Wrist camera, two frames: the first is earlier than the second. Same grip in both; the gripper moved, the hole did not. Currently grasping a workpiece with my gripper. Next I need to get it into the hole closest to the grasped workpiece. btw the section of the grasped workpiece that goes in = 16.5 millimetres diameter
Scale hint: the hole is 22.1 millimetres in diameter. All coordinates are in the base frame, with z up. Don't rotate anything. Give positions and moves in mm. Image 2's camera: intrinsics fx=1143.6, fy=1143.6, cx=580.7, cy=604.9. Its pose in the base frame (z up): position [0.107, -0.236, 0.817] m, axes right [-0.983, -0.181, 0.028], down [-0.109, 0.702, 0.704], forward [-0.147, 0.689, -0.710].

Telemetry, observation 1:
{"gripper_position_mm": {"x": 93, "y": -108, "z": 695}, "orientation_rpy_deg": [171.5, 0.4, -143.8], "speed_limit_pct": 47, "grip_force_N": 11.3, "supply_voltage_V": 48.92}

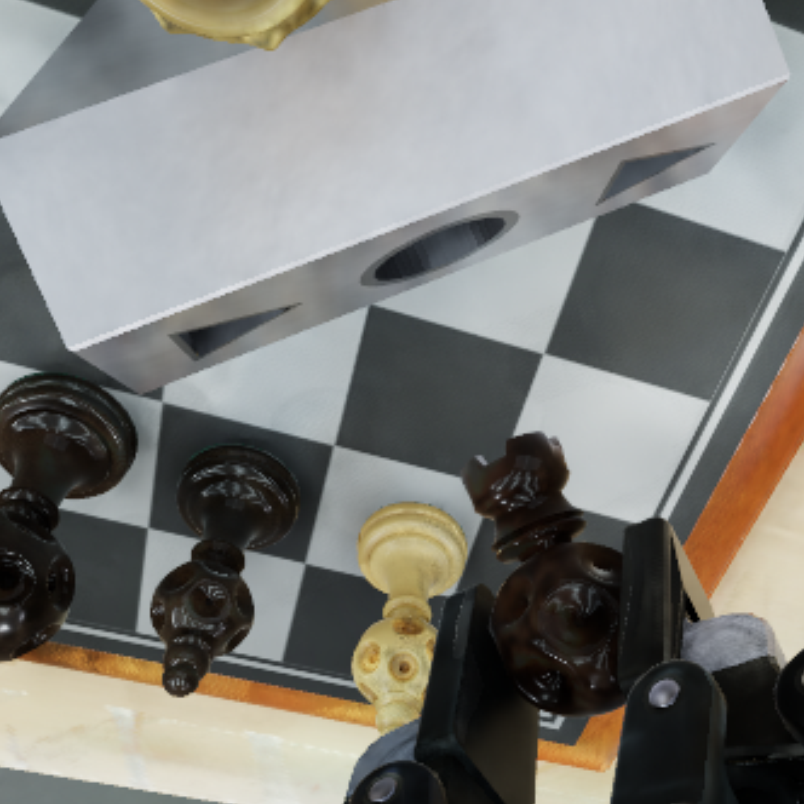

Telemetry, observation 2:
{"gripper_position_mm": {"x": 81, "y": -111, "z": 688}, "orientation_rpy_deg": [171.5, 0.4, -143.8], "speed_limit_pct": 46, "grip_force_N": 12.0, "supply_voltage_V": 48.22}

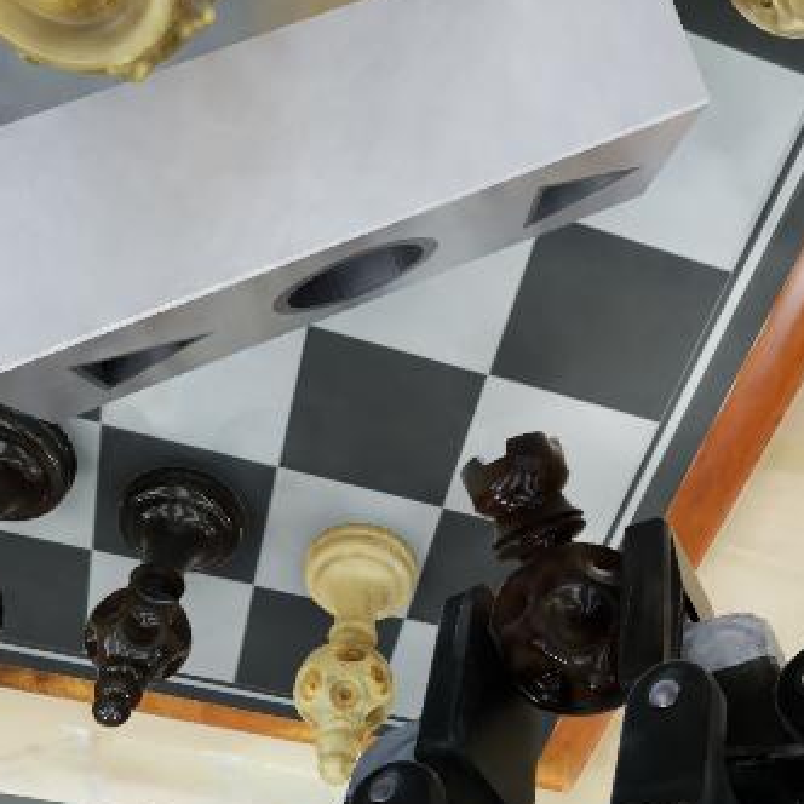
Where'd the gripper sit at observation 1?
{"x": 93, "y": -108, "z": 695}
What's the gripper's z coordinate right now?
688
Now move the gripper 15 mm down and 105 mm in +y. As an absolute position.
{"x": 81, "y": -6, "z": 673}
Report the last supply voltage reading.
48.22 V
